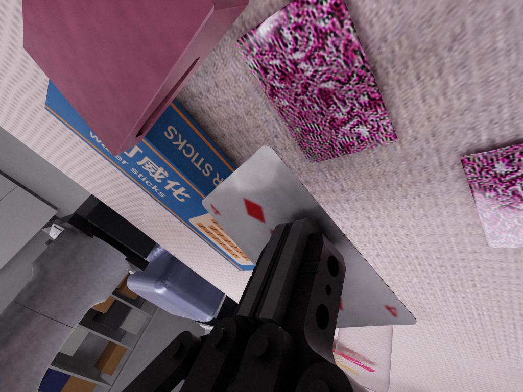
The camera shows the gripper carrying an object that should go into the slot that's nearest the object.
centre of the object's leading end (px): [226, 178]
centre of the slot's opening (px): [160, 105]
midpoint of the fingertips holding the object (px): [303, 250]
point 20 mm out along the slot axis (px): [191, 147]
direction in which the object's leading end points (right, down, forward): [-0.65, -0.75, -0.11]
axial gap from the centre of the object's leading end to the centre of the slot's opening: 38 mm
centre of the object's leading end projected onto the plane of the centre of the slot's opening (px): [167, 96]
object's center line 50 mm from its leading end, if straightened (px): [292, 267]

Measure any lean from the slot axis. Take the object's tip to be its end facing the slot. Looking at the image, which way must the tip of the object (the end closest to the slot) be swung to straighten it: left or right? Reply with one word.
right

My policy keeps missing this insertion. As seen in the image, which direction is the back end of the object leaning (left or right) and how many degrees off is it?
Right, 5 degrees

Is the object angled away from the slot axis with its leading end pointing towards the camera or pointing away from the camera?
away

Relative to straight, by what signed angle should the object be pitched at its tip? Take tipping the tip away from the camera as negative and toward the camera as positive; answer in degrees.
+7°

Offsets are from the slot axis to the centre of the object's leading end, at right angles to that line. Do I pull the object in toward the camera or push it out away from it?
Push it out away from the camera, 6 mm.

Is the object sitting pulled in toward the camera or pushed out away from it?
Pulled in toward the camera, 6 mm.

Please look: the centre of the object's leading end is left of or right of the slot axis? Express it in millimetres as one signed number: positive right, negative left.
4

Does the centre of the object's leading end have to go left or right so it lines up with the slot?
left
